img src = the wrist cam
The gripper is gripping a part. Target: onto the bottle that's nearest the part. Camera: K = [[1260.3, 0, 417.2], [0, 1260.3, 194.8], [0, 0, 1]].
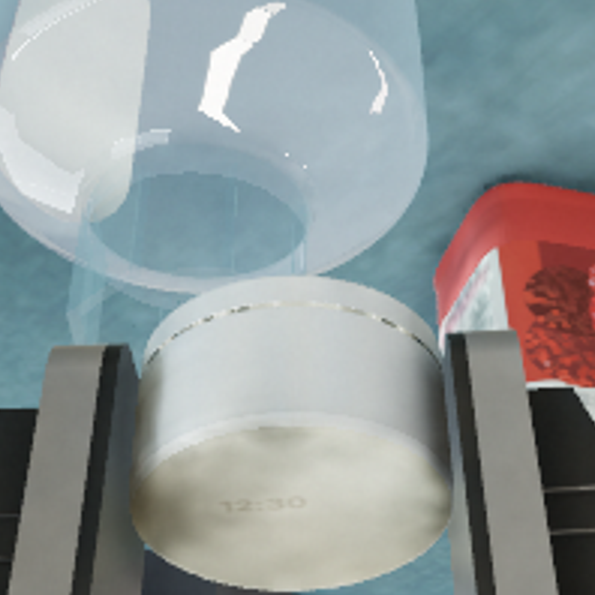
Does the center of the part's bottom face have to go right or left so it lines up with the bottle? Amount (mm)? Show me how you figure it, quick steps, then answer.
Leading end at (294, 370), bottle at (190, 339)
Gap along the axis ≈ 4.2 mm
Pushed straight on, it lands at (294, 337)
Its miss has a component of 103.8 px right
Scale that way ≈ 9.39 px/mm
Offset = 103.8 / 9.39 = 11.1 mm
Final answer: Left, 11.1 mm
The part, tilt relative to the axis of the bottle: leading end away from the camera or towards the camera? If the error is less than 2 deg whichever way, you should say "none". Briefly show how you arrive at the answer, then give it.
If it were straight, the part would be seen about 57° from end-on
It's seen about 54° from end-on
Its rear end leans 57 - 54 = 3° towards the camera, so its leading end points away from the camera
Final answer: Away
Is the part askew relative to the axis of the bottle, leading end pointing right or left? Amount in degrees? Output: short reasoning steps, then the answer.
Leading end at (294, 370)
10 mm back along its center line: (293, 451)
If it were straight, that would be at (293, 454)
The difference has a component of 0.7 px left
At about 10.01 px/mm, that's 0.7 / 10.01 = 0.1 mm
Its rear end leans asin(0.1 / 10) = 1° that way, so its leading end points right
Final answer: Right, 1 deg
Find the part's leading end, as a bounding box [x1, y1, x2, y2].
[142, 273, 443, 451]
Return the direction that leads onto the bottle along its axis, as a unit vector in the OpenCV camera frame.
[-0.06, -0.75, 0.66]
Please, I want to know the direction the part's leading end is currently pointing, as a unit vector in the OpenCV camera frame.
[-0.06, -0.72, 0.69]
